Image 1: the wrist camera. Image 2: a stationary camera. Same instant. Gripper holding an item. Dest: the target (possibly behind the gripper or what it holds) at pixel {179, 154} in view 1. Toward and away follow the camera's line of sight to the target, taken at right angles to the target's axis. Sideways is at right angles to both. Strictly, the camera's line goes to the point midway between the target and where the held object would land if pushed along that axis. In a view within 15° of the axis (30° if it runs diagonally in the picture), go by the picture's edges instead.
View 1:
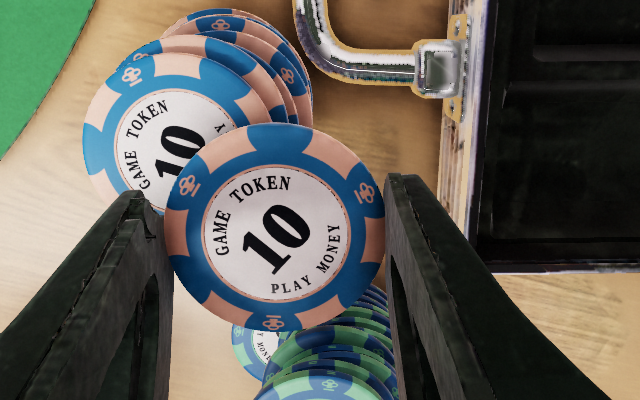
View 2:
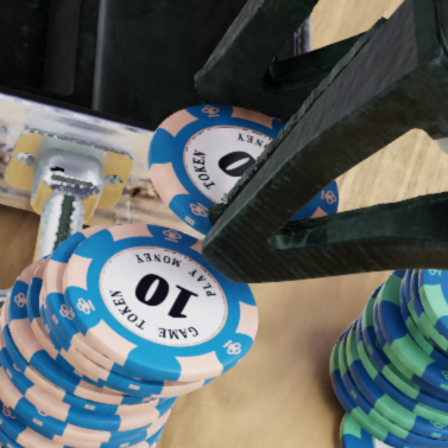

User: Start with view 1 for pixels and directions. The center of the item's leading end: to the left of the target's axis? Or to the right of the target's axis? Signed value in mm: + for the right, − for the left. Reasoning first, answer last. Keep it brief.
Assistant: Leading end at x=277, y=229, target at x=179, y=154
Gap along the axis ≈ 15.3 mm
Pushed straight on, it lands at x=282, y=202
Its miss has a component of 113.5 px to the right
Scale that way ≈ 4.9 px/mm
Offset = 113.5 / 4.9 = 23.2 mm
Answer: 23.2
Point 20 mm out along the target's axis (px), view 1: x=150, y=183
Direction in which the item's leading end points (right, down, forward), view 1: [-0.04, -0.32, 0.95]
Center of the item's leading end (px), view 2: x=241, y=183
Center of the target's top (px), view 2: x=164, y=295
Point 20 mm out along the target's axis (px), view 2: x=195, y=227
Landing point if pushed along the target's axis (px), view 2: x=217, y=234
